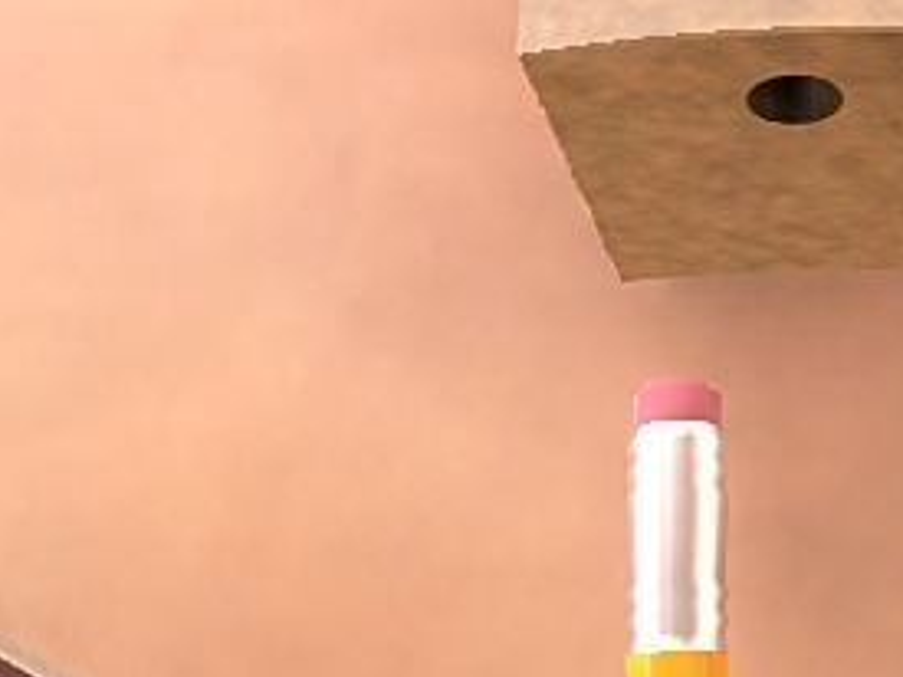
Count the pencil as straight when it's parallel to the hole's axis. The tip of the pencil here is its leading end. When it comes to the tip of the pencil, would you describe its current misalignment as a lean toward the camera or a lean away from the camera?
Toward

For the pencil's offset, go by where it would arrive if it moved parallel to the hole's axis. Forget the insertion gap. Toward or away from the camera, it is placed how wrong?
Too much toward the camera

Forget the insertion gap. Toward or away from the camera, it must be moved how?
Away from the camera

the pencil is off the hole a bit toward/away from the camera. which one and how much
toward, 6.0 mm

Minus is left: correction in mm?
9.7 mm

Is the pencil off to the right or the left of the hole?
It's off to the left.
